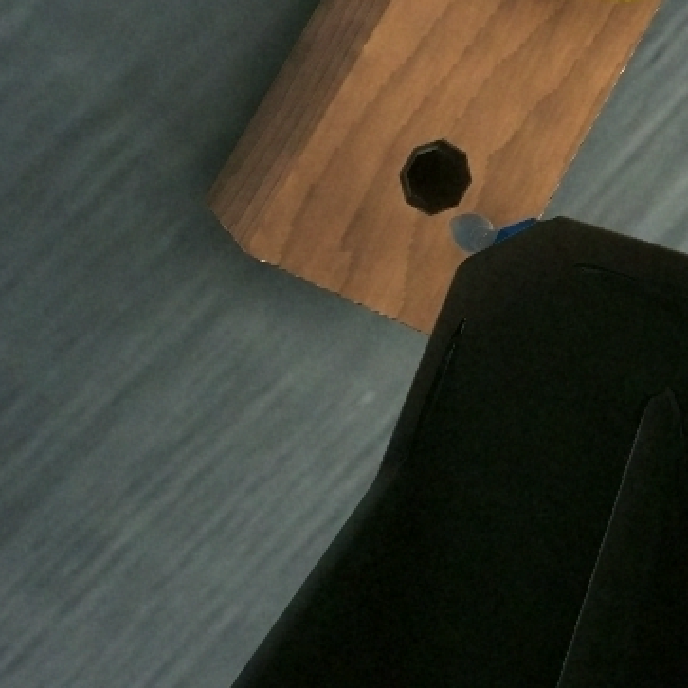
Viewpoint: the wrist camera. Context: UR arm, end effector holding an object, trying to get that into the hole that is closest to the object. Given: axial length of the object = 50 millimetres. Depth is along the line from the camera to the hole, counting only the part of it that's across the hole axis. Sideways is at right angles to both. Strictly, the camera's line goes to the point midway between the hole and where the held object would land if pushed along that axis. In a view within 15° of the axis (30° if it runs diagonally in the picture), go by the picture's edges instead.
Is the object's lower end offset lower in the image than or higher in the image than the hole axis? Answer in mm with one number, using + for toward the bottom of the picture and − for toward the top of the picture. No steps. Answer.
3.5
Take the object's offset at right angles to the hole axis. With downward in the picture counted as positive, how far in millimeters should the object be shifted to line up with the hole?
-3.5 mm
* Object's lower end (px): (455, 222)
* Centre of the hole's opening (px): (436, 177)
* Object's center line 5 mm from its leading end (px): (473, 233)
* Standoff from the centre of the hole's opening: 7.4 mm
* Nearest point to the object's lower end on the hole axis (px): (460, 191)
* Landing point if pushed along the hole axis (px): (431, 207)
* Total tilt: 1 degree
